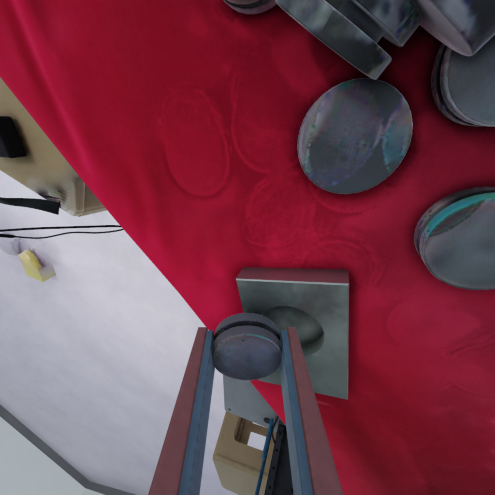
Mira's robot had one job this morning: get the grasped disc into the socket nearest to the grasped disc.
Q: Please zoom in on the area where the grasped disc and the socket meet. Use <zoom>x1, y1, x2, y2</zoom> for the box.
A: <zoom>170, 250, 380, 460</zoom>
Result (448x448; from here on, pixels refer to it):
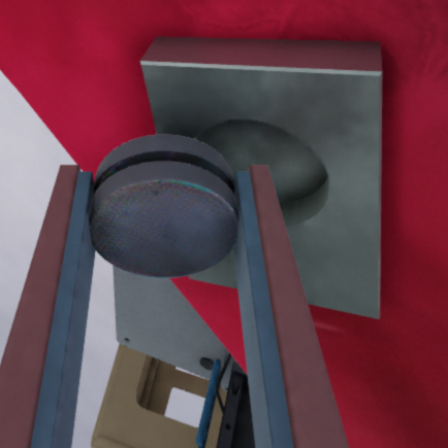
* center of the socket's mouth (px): x=255, y=175
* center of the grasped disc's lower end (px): x=164, y=184
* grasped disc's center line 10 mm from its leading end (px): x=164, y=221
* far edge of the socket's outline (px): x=237, y=218
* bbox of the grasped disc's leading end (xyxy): [94, 133, 233, 229]
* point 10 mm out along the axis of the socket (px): x=247, y=208
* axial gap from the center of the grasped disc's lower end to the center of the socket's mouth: 9 mm
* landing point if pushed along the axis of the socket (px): x=176, y=156

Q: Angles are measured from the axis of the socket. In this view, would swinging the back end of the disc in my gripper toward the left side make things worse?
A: No

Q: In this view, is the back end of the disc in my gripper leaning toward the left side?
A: No

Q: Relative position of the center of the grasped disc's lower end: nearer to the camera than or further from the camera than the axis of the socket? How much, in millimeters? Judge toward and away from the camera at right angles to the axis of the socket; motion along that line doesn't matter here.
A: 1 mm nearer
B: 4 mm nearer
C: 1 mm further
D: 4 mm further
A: D
